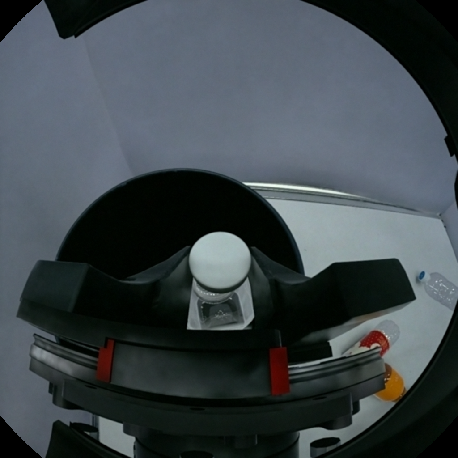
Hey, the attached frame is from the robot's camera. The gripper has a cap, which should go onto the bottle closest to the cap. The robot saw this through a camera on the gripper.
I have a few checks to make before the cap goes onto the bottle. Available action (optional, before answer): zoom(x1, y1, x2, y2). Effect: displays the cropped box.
zoom(160, 200, 290, 330)
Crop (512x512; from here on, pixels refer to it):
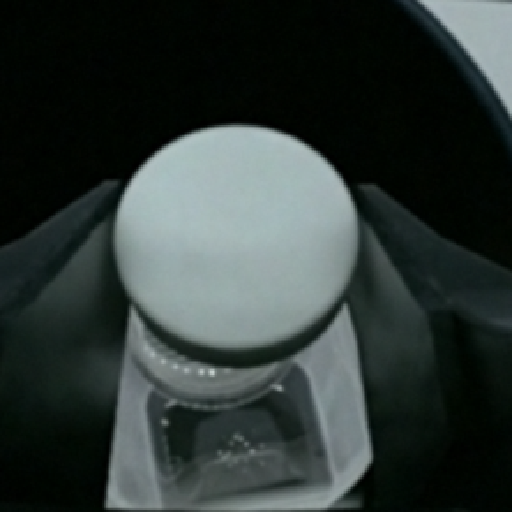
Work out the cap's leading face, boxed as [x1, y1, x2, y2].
[123, 157, 353, 369]
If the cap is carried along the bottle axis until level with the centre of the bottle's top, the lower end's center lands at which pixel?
[241, 307]
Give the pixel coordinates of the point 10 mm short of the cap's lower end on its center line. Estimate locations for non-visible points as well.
[236, 235]
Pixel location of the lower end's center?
[237, 258]
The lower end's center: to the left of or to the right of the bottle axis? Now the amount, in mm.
6.7 mm right
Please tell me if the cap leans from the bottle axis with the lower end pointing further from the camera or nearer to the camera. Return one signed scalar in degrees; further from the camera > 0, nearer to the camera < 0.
0
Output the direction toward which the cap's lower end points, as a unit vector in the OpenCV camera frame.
[-0.01, 0.53, 0.85]
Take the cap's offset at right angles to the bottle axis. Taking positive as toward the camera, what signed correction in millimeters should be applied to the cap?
-4.0 mm
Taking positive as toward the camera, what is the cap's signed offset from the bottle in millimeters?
+4.0 mm
